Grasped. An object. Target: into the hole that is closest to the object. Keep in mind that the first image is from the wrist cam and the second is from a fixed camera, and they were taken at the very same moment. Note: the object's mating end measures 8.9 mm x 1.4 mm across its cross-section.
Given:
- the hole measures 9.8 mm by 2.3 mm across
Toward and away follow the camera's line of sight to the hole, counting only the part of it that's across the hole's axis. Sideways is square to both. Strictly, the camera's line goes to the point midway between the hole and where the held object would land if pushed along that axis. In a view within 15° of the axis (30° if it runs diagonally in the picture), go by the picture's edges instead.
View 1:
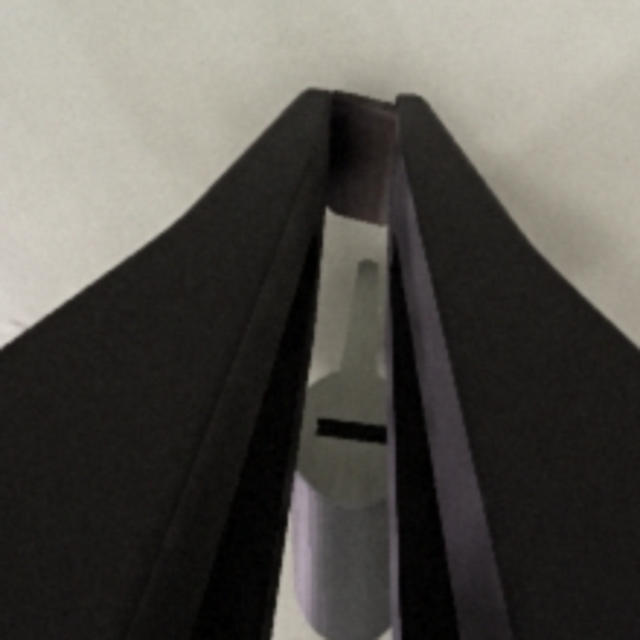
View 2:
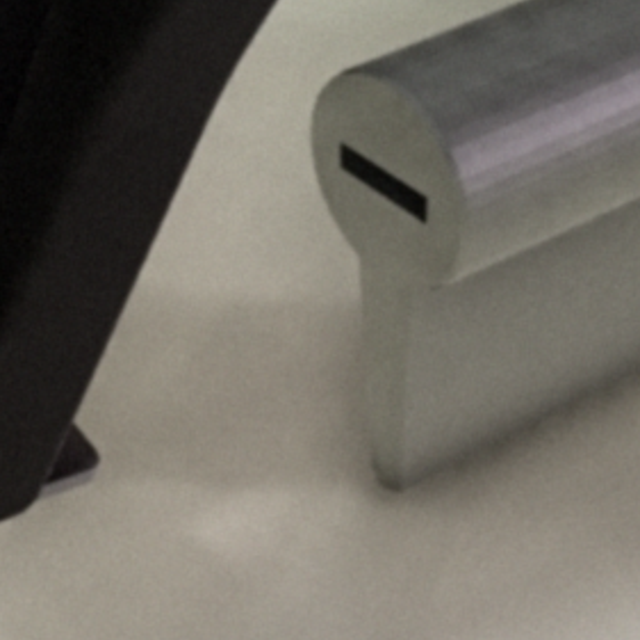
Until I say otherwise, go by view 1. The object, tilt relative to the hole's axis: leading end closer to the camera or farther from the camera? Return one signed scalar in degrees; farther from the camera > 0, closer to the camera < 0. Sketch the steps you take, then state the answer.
If it were straight, the object would be seen about 46° from end-on
It's seen about 38° from end-on
Its back end leans 46 - 38 = 8° closer to the camera, so its leading end points farther from the camera
So: 8
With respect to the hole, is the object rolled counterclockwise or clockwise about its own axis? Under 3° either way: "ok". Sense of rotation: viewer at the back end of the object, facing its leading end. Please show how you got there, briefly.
Across its leading end, its midline runs from (328, 207) to (390, 225)
Matched to the hole, that would run from (326, 213) to (391, 219)
So it's rolled about 13° clockwise
So: clockwise
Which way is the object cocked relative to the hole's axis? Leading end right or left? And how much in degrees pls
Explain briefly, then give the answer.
Leading end at (358, 216)
20 mm back along its center line: (361, 101)
If it were straight, that would be at (361, 86)
The difference has a component of 0.5 px right
At about 8.65 px/mm, that's 0.5 / 8.65 = 0.1 mm
Its back end leans asin(0.1 / 20) = 0° that way
So: 0°
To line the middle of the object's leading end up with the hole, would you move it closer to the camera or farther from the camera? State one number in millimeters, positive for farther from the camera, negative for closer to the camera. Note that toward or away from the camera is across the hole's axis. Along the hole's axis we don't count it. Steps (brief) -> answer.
View 1: leading end at (358, 216), hole at (352, 431)
View 2: leading end at (74, 429), hole at (382, 182)
Let g be the gap along the axis, d the offset away from view 1's camera, and s the offset to the right in view 1
s ≈ 0.2 mm
In view 1 it looks 22.7 mm out along the axis: 0.52 g + 0.85 d = 22.7
In view 2 it looks 26.7 mm out along the axis: 0.84 g + 0.32 d + 0.45 s = 26.7
Solving: g = 28.0 mm, d = 9.6 mm
So: -9.6
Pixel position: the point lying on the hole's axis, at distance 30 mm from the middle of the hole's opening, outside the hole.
(355, 265)
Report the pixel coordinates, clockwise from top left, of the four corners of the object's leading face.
(330, 203), (391, 221), (388, 230), (326, 211)
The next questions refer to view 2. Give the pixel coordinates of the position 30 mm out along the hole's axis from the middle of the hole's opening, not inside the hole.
(41, 326)
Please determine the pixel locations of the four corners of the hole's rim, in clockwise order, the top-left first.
(340, 141), (427, 197), (426, 224), (340, 167)
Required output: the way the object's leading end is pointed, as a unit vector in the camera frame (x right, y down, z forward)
[0.87, -0.16, 0.47]
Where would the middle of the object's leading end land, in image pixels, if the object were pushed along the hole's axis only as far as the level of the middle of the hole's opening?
(385, 288)
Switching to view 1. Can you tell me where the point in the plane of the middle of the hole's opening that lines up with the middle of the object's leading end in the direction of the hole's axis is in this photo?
(355, 364)
